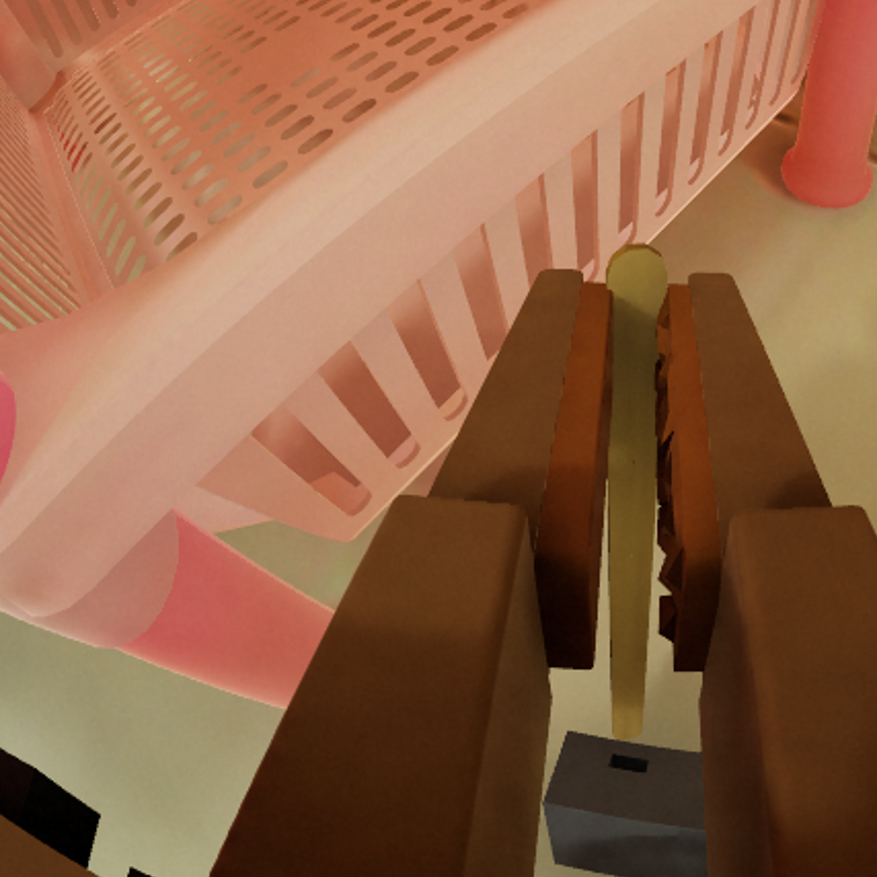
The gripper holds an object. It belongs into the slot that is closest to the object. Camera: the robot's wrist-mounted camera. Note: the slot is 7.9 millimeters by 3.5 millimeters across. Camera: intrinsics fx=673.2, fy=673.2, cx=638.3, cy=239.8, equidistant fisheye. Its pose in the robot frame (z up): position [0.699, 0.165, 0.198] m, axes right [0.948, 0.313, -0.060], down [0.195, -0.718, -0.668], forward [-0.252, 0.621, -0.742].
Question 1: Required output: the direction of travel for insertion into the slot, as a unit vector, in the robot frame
[0.08, -0.51, -0.86]
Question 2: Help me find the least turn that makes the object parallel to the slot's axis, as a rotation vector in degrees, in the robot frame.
[-7, -2, 0]
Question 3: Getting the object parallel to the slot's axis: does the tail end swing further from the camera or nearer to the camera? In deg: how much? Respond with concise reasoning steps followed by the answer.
If it were straight, the object would be seen about 30° from end-on
It's seen about 23° from end-on
Its tail end leans 30 - 23 = 7° nearer to the camera, so its leading end points further from the camera
Answer: 7° further
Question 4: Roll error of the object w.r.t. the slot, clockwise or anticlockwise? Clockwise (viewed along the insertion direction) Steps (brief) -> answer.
Across its leading end, its midline runs from (614, 738) to (639, 734)
Matched to the slot, that would run from (614, 734) to (639, 738)
So it's rolled about 21° anticlockwise
Answer: Anticlockwise
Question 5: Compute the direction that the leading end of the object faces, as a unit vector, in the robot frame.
[0.05, -0.39, -0.92]
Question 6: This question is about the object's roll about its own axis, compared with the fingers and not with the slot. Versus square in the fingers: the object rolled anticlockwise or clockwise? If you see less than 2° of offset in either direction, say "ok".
Anticlockwise
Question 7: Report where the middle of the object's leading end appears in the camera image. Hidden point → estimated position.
(626, 736)
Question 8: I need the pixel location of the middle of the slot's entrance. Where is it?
(628, 763)
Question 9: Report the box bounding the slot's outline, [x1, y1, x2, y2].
[608, 753, 648, 773]
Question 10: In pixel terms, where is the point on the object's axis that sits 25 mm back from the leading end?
(628, 683)
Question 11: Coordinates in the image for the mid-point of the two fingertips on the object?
(634, 333)
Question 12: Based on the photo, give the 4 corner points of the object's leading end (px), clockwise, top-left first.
(614, 735), (638, 732), (639, 737), (615, 740)
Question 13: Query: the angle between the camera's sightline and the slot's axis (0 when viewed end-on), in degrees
28
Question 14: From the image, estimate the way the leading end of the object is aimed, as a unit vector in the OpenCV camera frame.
[-0.02, 0.91, 0.42]
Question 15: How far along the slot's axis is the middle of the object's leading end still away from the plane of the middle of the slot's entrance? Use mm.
12.2 mm
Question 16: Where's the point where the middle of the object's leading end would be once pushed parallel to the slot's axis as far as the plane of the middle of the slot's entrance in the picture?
(626, 762)
